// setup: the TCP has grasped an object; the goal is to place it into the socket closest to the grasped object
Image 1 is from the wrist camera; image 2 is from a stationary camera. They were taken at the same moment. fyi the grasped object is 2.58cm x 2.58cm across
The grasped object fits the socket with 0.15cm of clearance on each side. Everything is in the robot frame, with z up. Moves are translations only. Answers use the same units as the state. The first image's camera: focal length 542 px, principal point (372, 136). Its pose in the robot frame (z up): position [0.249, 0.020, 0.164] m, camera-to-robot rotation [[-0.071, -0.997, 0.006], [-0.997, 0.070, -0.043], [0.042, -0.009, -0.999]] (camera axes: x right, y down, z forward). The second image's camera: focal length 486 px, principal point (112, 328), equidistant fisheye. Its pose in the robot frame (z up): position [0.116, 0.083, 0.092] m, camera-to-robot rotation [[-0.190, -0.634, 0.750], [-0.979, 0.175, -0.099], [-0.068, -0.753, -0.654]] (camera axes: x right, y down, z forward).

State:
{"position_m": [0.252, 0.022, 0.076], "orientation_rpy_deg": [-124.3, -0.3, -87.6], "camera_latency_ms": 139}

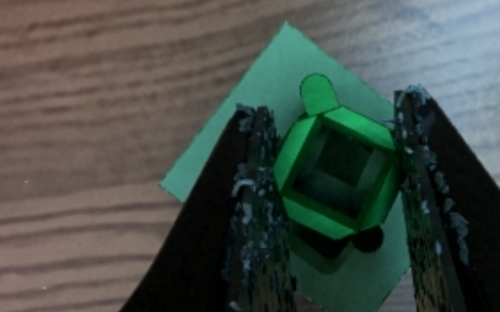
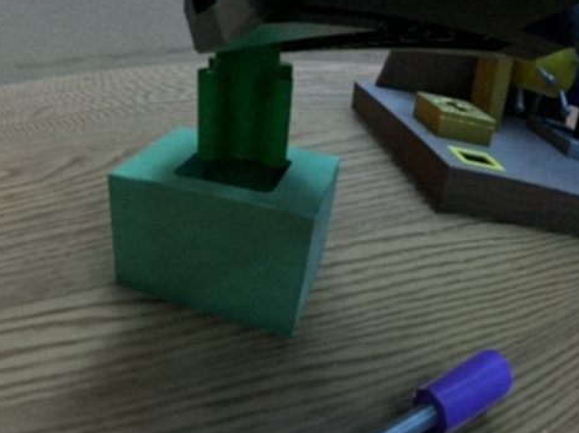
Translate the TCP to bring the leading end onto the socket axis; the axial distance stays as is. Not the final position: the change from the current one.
[-0.008, 0.006, 0.000]
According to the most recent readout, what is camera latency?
139 ms
